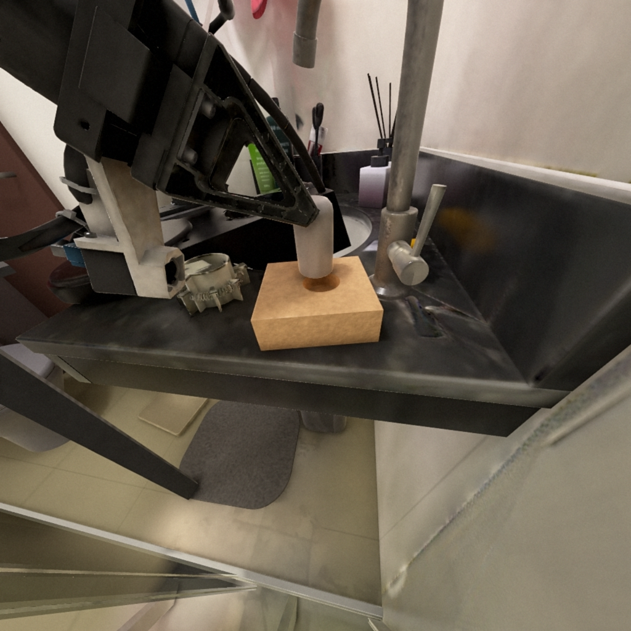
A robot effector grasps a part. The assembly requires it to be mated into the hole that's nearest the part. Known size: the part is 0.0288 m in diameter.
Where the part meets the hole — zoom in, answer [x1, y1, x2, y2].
[260, 210, 390, 340]
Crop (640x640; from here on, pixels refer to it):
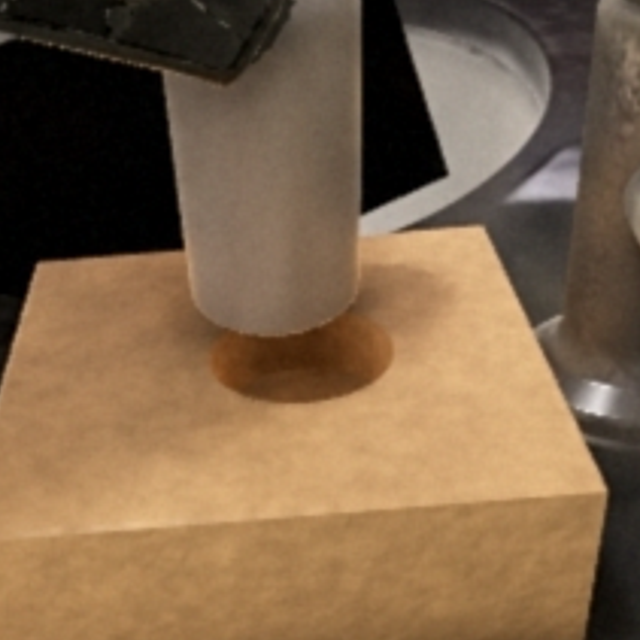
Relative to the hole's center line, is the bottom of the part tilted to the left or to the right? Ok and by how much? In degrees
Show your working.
Bottom at [275, 290]
30 mm back along its center line: [265, 122]
If it were straight, that would be at [262, 114]
The difference has a component of 2.4 px to the right
At about 6.53 px/mm, that's 2.4 / 6.53 = 0.4 mm
Its back end leans asin(0.4 / 30) = 1° that way, so its bottom points to the left
So: 1° left
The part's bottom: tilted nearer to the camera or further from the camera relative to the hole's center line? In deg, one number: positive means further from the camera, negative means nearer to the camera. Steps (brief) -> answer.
If it were straight, the part would be seen about 63° from end-on
It's seen about 57° from end-on
Its back end leans 63 - 57 = 6° nearer to the camera, so its bottom points further from the camera
So: 6
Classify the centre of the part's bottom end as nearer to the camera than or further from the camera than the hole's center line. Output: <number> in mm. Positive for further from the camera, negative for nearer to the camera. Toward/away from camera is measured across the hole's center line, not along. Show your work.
Bottom at [275, 290], hole at [301, 352]
Gap along the axis ≈ 2.7 mm
Pushed straight in, it lands at [276, 305]
Its miss has a component of 49.1 px further from the camera
Scale that way ≈ 2.93 px/mm
Offset = 49.1 / 2.93 = 16.8 mm
So: 16.8
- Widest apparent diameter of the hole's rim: 186 px
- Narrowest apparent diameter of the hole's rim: 94 px
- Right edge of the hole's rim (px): [394, 346]
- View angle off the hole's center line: 60°
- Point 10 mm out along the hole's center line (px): [297, 296]
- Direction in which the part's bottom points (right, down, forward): [0.06, 0.70, 0.71]
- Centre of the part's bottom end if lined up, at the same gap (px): [300, 337]
